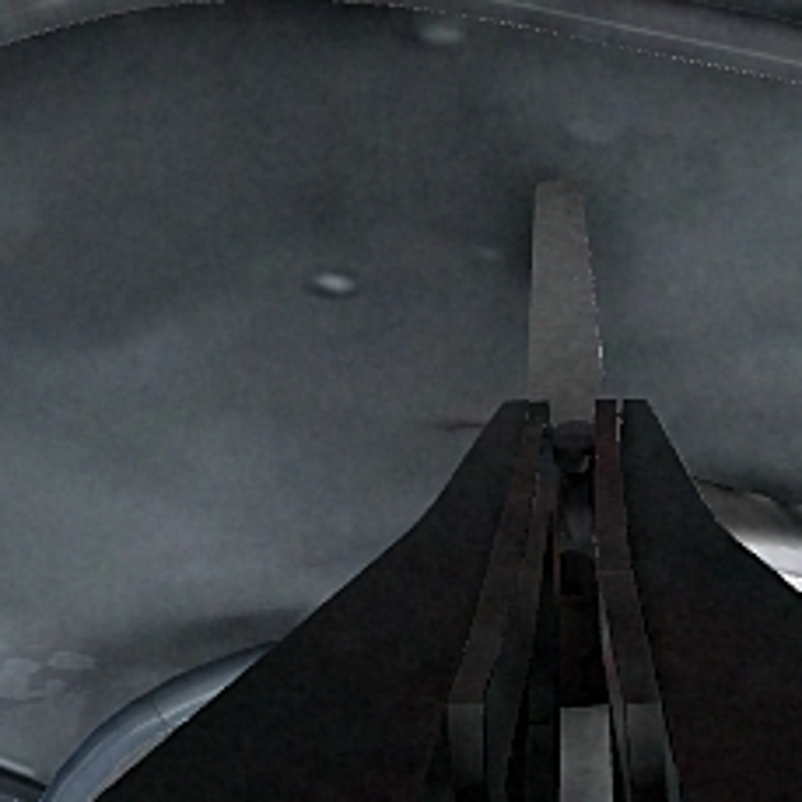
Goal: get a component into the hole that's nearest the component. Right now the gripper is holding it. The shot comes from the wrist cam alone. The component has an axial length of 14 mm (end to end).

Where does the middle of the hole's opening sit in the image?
[571, 573]
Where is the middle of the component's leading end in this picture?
[584, 536]
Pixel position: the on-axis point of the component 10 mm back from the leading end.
[577, 461]
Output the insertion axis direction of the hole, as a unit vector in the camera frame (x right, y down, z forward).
[0.10, 0.76, 0.64]
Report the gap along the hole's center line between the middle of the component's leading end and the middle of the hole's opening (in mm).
2.3 mm
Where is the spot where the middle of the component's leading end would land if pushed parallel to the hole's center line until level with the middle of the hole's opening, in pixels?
[585, 548]
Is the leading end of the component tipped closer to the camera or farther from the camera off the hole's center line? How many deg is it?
Closer, 14.9 deg
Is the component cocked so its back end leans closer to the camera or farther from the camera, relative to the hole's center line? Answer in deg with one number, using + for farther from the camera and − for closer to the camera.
14.9
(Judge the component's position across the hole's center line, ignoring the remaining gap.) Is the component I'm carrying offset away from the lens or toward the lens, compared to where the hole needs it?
It's offset away from the lens.
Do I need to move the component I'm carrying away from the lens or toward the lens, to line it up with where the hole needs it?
I need to move it toward the lens.
